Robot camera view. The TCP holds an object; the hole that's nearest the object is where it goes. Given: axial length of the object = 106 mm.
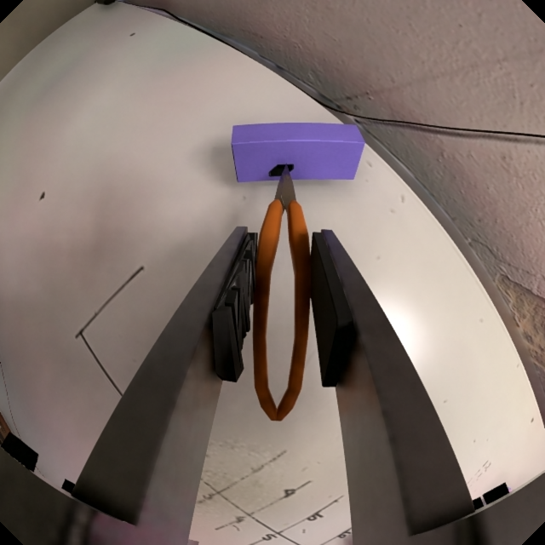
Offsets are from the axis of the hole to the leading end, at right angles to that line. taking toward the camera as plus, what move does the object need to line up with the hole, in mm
-5.6 mm
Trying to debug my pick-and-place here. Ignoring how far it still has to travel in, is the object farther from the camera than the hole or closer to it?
Closer
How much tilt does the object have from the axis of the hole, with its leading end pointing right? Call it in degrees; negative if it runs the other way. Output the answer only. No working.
6
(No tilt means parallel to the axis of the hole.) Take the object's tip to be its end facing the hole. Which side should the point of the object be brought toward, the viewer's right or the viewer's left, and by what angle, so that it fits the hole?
The viewer's left, 6°
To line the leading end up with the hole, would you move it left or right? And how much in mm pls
2.7 mm left
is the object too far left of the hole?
no
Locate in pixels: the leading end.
(286, 163)
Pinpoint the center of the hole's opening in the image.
(281, 170)
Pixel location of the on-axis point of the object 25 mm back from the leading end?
(285, 202)
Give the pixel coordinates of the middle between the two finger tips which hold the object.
(283, 255)
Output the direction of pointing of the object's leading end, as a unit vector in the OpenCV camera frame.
[0.05, -0.90, 0.43]
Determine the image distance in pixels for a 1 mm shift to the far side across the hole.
1.5
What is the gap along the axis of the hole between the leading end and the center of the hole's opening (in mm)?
1.7
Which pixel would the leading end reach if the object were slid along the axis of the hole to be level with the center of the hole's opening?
(285, 161)
